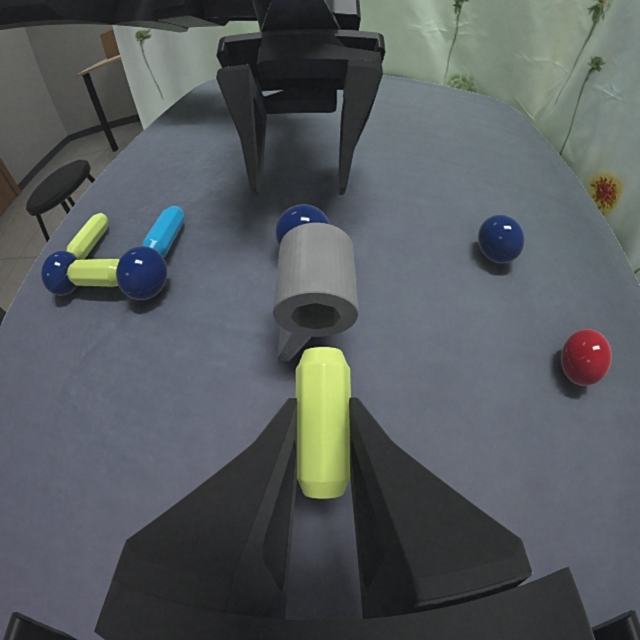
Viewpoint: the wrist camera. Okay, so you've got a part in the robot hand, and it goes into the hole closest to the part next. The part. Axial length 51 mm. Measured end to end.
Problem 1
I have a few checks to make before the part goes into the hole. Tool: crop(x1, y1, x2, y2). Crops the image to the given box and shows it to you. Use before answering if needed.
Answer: crop(100, 230, 430, 560)
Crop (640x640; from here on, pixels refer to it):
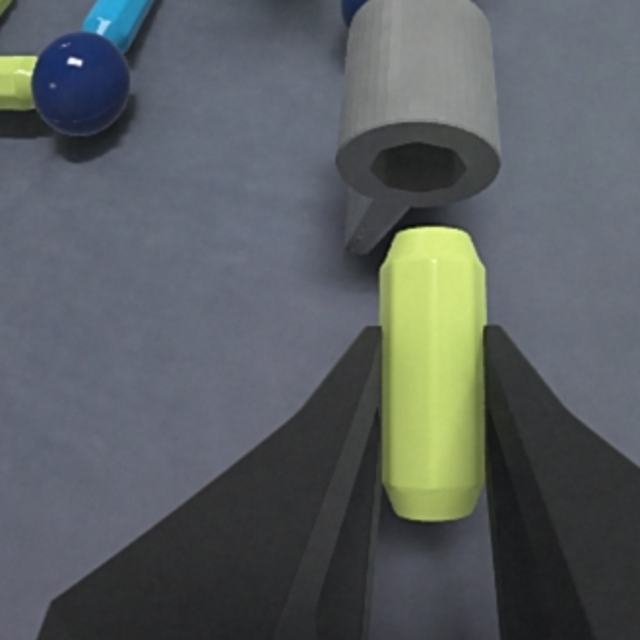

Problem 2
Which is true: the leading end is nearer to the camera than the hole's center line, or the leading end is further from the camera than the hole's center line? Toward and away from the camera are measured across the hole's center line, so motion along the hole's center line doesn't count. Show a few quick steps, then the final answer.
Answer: Leading end at (432, 235), hole at (418, 169)
Gap along the axis ≈ 16.7 mm
Pushed straight in, it lands at (431, 159)
Its miss has a component of 10.0 px nearer to the camera
Scale that way ≈ 2.59 px/mm
Offset = 10.0 / 2.59 = 3.9 mm
Final answer: nearer

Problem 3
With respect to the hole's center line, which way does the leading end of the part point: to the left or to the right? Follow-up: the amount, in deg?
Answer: left, 1°

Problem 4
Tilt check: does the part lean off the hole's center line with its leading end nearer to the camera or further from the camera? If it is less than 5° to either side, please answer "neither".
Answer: nearer
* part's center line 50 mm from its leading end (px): (434, 505)
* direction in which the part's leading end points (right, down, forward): [-0.01, -0.95, 0.32]
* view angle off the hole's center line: 59°
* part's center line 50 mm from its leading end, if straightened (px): (432, 512)
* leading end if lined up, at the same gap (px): (417, 243)
